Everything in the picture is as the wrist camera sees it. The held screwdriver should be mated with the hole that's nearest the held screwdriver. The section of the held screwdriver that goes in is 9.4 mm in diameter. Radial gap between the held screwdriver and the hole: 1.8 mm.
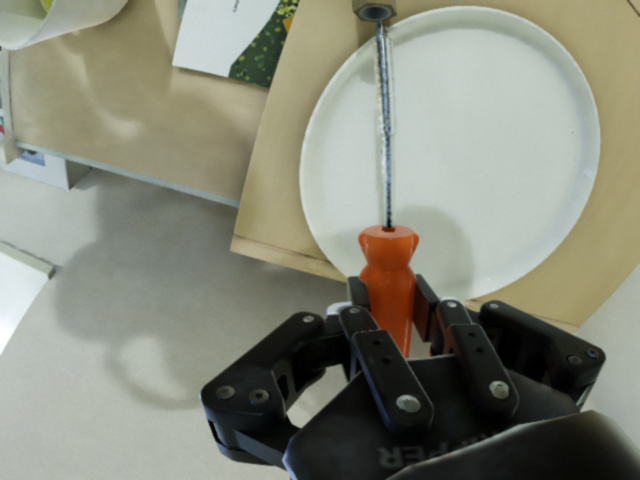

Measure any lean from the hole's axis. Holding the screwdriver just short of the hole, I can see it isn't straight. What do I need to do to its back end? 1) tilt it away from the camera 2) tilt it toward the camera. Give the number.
2

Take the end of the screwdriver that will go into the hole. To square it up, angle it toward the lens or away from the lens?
Away from the lens

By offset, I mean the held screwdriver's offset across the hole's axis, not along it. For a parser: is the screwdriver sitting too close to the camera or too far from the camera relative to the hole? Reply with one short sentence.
It is too close to the camera.

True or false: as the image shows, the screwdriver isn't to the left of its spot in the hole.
True
